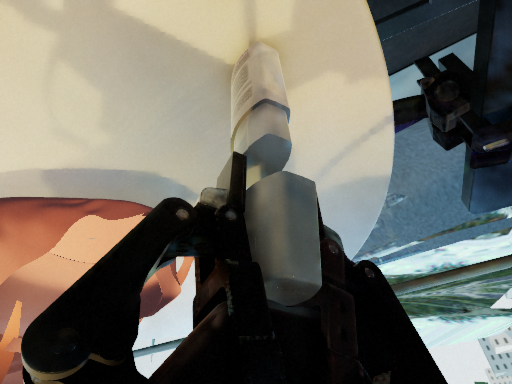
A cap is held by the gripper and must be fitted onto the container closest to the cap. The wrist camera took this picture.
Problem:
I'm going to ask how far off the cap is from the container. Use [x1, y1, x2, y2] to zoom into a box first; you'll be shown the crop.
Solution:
[140, 94, 430, 384]
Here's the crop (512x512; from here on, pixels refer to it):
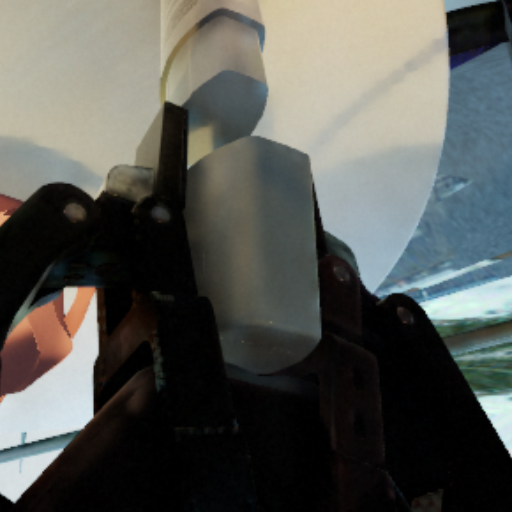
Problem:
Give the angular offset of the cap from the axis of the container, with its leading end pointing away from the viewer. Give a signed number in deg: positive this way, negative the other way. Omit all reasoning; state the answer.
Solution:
-6.6
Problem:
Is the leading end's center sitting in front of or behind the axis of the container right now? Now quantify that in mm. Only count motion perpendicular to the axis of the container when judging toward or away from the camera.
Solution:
2.8 mm in front
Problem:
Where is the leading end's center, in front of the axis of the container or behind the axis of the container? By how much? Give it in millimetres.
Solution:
2.8 mm in front
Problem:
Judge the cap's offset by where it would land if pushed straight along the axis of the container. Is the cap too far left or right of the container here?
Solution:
right
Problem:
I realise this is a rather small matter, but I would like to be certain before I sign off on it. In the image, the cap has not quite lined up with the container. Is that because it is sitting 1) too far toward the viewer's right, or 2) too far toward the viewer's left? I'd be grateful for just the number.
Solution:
1
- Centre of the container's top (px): (213, 124)
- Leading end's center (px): (234, 188)
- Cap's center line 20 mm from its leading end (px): (232, 259)
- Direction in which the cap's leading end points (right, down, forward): [0.05, -0.83, 0.56]
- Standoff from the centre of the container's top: 27.7 mm
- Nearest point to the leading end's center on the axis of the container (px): (219, 196)
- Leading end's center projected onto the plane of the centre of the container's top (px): (227, 116)
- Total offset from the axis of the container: 5.1 mm
